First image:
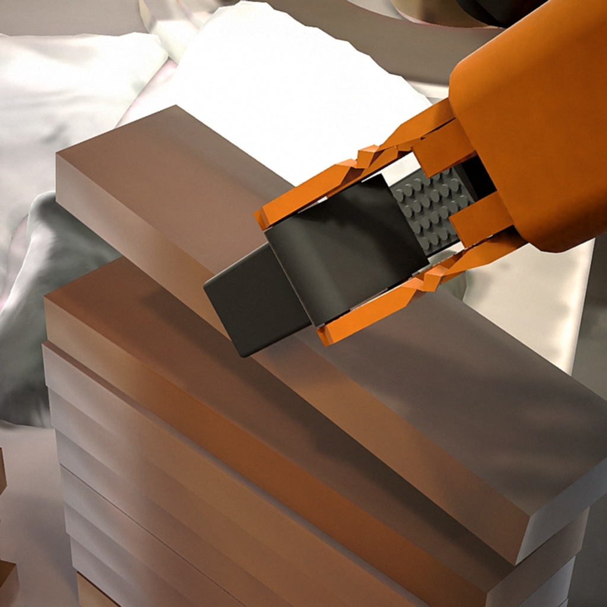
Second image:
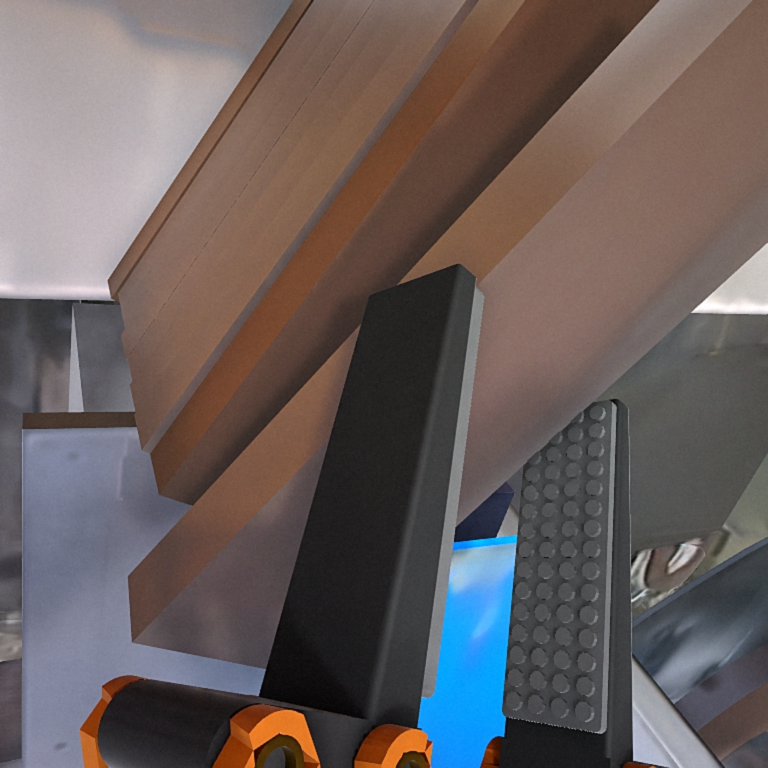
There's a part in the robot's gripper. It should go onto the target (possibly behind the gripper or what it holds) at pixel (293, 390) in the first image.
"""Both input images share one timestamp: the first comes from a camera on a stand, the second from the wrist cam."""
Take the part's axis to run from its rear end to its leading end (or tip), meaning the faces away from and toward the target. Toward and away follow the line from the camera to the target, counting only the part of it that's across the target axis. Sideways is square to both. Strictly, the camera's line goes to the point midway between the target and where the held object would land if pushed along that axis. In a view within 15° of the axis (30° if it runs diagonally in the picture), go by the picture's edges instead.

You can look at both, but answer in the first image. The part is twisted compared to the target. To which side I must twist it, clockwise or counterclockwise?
Counterclockwise

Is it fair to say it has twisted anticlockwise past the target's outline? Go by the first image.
No

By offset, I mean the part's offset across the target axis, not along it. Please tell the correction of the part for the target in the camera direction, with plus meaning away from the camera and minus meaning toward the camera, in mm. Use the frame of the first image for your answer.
+9.0 mm

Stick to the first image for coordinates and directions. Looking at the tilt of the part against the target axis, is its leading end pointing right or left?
left

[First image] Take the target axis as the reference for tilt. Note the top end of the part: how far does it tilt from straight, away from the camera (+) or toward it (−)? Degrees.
-4°

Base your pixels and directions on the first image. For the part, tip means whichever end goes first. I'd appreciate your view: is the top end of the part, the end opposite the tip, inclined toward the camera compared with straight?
Yes
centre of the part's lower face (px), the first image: [318, 327]
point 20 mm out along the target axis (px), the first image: [295, 335]
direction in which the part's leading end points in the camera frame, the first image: [-0.11, 0.76, 0.64]
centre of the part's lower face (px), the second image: [457, 347]
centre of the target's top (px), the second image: [435, 259]
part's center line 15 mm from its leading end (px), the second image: [488, 389]
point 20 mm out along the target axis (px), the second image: [474, 293]
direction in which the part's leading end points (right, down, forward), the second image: [-0.32, -0.60, 0.74]
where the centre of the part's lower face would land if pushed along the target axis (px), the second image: [401, 289]
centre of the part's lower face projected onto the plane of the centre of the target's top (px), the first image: [314, 411]

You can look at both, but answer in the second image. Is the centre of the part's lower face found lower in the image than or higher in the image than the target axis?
lower
